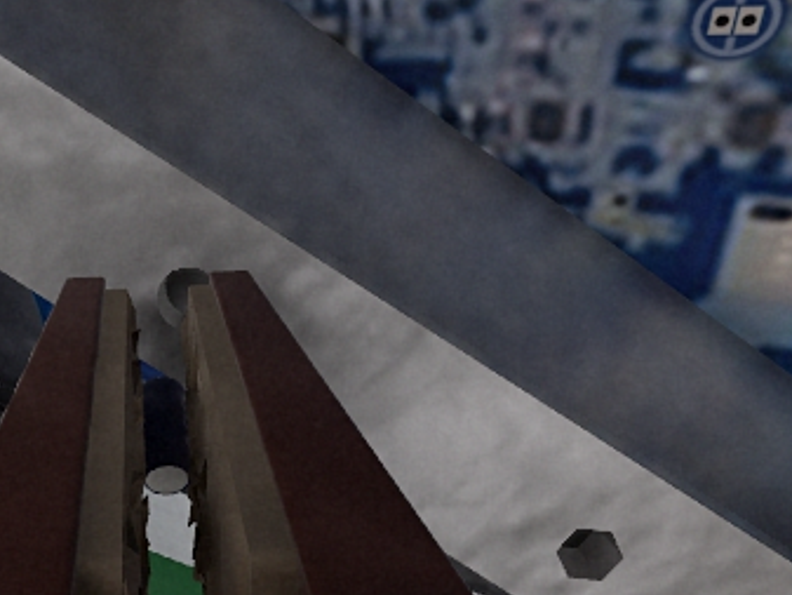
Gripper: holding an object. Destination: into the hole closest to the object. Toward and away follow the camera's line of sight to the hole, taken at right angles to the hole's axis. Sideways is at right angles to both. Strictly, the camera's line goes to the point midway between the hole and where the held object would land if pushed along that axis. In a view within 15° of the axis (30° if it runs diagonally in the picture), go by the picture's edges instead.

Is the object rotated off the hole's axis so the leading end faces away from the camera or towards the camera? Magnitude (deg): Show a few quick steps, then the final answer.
Leading end at (161, 391)
10 mm back along its center line: (166, 471)
If it were straight, that would be at (145, 429)
The difference has a component of 35.4 px away from the camera
At about 10.63 px/mm, that's 35.4 / 10.63 = 3.3 mm
Its back end leans asin(3.3 / 10) = 19° that way, so its leading end points towards the camera
Answer: towards, 19°
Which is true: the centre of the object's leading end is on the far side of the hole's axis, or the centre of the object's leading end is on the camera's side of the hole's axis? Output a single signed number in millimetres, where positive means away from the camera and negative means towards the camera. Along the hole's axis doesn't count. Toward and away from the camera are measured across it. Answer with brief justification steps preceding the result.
Leading end at (161, 391), hole at (188, 299)
Gap along the axis ≈ 5.9 mm
Pushed straight in, it lands at (169, 373)
Its miss has a component of 75.3 px away from the camera
Scale that way ≈ 9.3 px/mm
Offset = 75.3 / 9.3 = 8.1 mm
Answer: 8.1
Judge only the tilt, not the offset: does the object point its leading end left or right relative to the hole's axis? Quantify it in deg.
left, 19°
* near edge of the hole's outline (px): (202, 270)
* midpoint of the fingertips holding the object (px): (162, 396)
